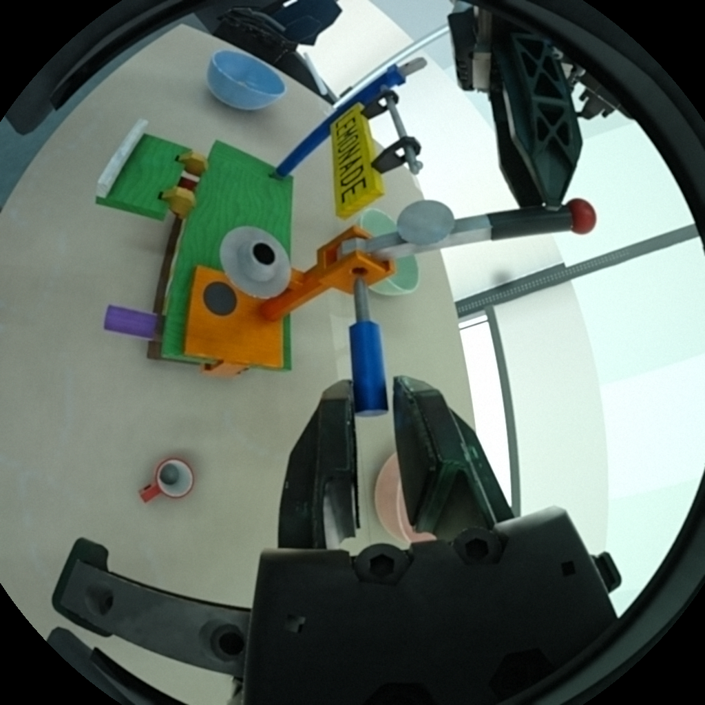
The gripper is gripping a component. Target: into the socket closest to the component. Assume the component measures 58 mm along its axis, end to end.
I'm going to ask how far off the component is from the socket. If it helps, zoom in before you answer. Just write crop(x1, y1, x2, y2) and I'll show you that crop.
crop(310, 230, 410, 330)
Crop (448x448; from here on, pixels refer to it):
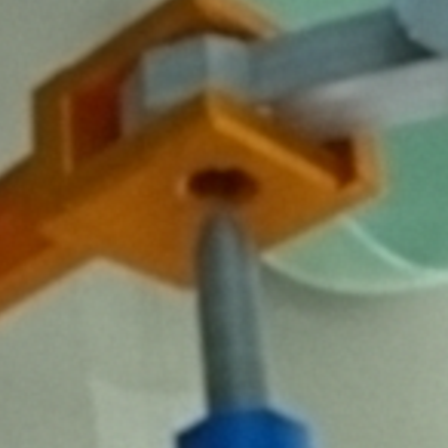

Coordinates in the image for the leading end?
(220, 220)

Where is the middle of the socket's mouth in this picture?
(218, 187)

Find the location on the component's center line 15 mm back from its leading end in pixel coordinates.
(232, 350)

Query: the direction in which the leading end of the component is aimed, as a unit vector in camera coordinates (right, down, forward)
[-0.06, -0.91, 0.40]

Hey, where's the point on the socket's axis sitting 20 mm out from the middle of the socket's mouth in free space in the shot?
(236, 374)

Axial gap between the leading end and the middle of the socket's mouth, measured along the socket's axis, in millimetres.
3.7 mm

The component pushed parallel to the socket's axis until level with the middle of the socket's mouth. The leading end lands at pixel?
(217, 188)

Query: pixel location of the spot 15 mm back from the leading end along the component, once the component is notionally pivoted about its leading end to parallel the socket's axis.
(233, 361)

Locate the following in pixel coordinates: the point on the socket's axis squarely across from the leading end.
(221, 219)

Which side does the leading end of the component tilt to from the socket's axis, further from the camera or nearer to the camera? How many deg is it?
Further, 9 deg

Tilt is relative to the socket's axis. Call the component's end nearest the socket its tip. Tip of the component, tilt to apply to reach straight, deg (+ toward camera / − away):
9°
